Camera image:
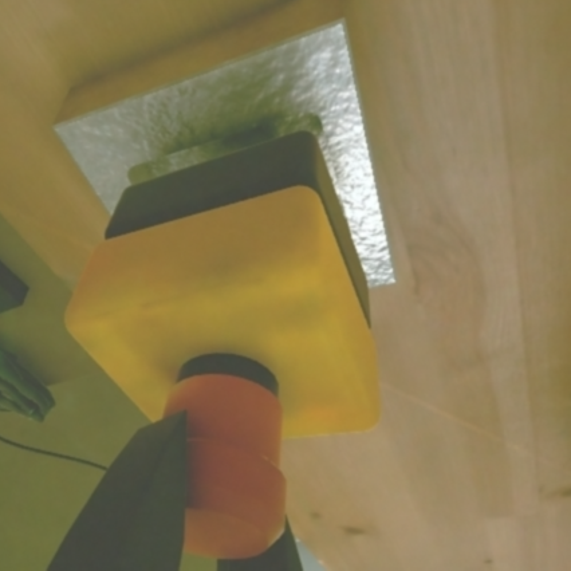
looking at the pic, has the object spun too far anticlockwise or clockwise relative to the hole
anticlockwise
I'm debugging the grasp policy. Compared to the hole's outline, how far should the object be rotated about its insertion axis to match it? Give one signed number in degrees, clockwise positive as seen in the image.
4°
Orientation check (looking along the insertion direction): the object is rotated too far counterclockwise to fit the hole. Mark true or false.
True
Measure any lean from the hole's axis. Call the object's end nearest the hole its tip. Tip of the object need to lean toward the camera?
Yes
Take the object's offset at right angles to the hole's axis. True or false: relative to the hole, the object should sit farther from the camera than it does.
True
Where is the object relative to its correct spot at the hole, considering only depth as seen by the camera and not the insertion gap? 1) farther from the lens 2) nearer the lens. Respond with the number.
2
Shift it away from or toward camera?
Away
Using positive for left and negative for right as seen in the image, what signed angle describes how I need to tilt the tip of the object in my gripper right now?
6°
